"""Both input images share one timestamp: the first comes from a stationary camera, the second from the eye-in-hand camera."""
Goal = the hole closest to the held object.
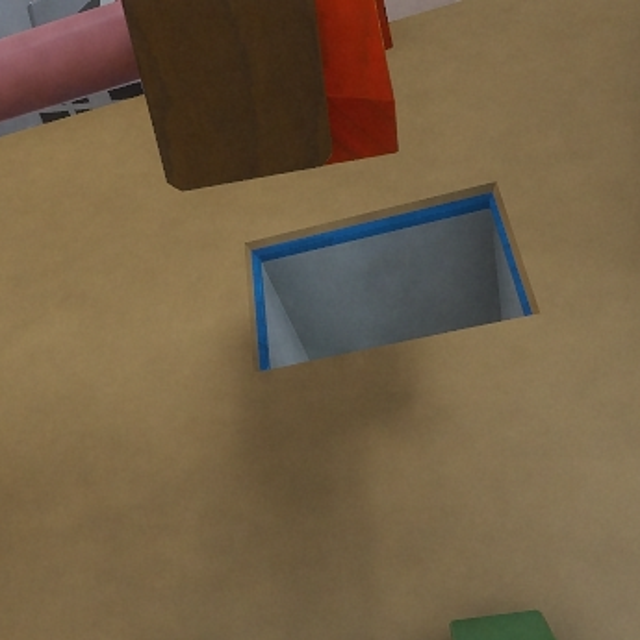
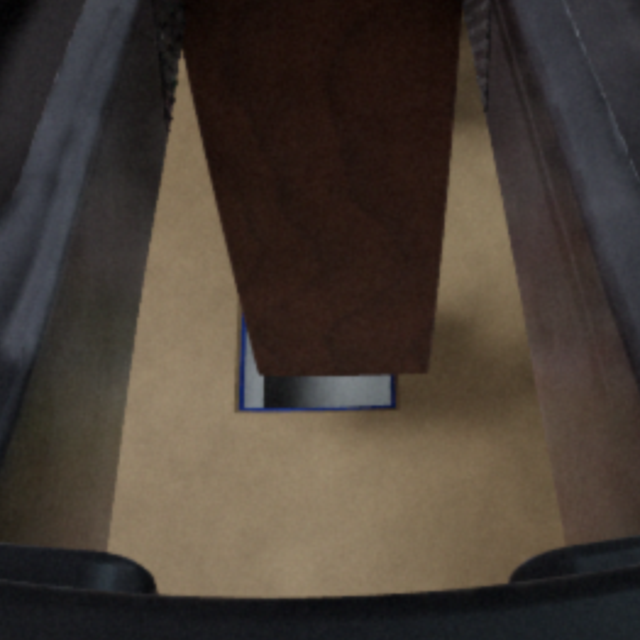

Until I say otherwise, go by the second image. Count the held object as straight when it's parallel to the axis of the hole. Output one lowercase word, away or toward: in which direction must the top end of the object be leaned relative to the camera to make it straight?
toward
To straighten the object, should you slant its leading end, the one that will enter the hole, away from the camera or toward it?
away
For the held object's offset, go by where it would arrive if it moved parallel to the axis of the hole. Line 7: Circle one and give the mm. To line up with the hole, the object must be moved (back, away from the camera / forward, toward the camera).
Back, away from the camera, 7 mm
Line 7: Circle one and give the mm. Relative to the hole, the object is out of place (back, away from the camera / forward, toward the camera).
Forward, toward the camera, 7 mm
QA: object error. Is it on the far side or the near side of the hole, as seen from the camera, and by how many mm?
Near side, 7 mm
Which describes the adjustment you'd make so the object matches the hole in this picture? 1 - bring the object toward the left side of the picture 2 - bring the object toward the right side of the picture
1
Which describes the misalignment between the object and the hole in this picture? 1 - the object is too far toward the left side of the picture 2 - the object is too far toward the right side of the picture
2
